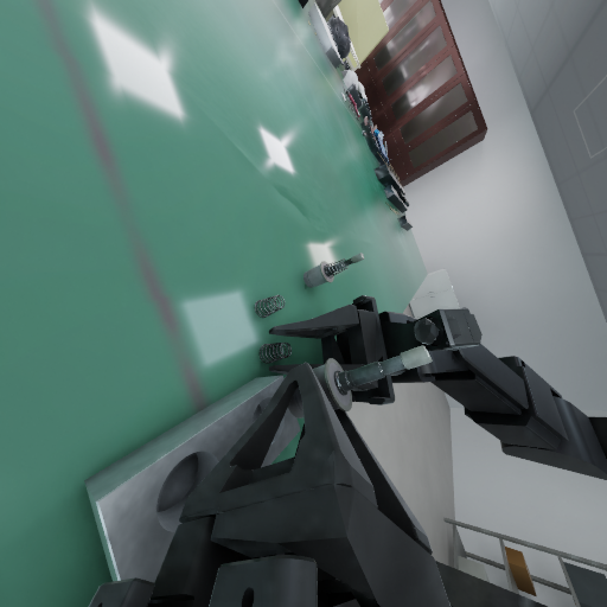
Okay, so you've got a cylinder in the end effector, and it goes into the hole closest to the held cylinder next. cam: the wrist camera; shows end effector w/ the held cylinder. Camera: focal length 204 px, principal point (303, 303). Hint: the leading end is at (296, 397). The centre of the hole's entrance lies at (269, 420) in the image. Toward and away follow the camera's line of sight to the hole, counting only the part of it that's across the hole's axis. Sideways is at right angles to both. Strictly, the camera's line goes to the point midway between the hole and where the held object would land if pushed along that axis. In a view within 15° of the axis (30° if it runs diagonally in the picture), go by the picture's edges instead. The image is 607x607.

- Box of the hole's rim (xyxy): [252, 397, 284, 445]
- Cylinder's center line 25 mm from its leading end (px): (328, 386)
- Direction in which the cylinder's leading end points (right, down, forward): [-0.81, 0.44, 0.37]
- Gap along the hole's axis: 2.34 cm
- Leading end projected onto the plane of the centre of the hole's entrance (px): (272, 397)

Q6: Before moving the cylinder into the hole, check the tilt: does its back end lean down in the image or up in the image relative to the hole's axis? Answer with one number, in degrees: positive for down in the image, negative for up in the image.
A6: -14

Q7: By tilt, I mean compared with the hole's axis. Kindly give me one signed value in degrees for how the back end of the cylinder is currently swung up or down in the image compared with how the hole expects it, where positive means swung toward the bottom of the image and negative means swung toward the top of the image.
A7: -14°

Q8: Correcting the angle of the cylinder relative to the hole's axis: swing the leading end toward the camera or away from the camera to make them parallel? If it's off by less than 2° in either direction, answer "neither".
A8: Away

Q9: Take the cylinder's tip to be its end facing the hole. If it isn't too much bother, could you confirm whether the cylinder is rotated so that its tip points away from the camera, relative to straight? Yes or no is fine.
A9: No
